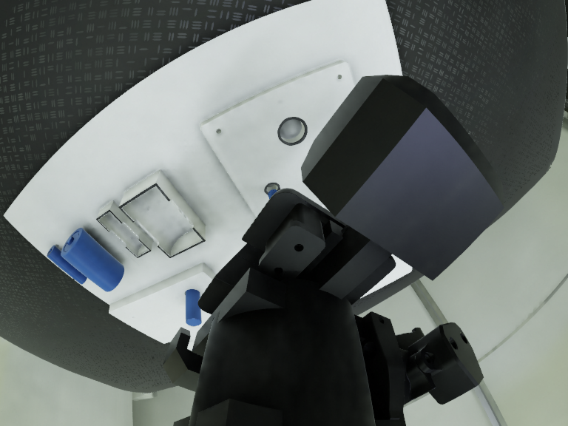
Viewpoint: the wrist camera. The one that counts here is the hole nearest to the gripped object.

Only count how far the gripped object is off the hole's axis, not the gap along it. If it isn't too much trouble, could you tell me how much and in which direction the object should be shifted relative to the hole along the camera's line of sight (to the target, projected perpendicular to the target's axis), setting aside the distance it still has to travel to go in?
6 mm away from the camera
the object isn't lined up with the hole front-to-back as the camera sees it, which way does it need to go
back, away from the camera
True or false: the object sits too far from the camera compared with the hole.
False
